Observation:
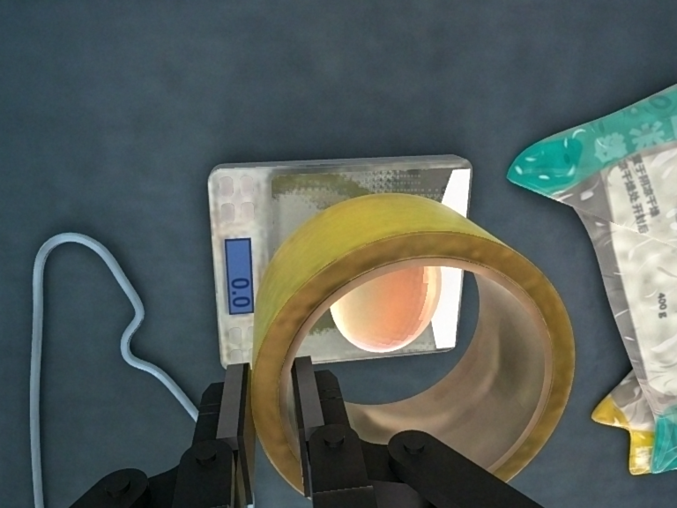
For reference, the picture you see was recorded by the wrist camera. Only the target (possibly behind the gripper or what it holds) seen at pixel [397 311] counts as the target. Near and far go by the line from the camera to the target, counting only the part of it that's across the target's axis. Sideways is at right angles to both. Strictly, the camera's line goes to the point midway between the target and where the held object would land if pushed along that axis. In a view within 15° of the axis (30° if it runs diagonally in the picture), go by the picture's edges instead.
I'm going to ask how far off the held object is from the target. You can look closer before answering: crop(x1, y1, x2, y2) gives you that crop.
crop(180, 70, 590, 480)
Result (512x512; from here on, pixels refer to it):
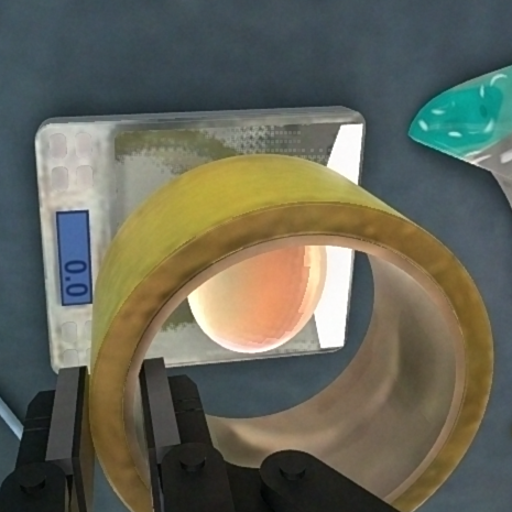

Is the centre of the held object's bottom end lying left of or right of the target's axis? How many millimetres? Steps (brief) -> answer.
Leading end at (253, 309), target at (271, 302)
Gap along the axis ≈ 3.7 mm
Pushed straight on, it lands at (250, 305)
Its miss has a component of 19.7 px left
Scale that way ≈ 3.06 px/mm
Offset = 19.7 / 3.06 = 6.4 mm
Final answer: left, 6.4 mm

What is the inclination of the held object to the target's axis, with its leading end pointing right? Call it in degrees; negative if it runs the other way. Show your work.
Leading end at (253, 309)
50 mm back along its center line: (297, 396)
If it were straight, that would be at (298, 395)
The difference has a component of 1.5 px left
At about 4.02 px/mm, that's 1.5 / 4.02 = 0.4 mm
Its rear end leans asin(0.4 / 50) = 0° that way
Final answer: 0
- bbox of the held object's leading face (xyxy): [92, 153, 404, 444]
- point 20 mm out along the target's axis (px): (288, 329)
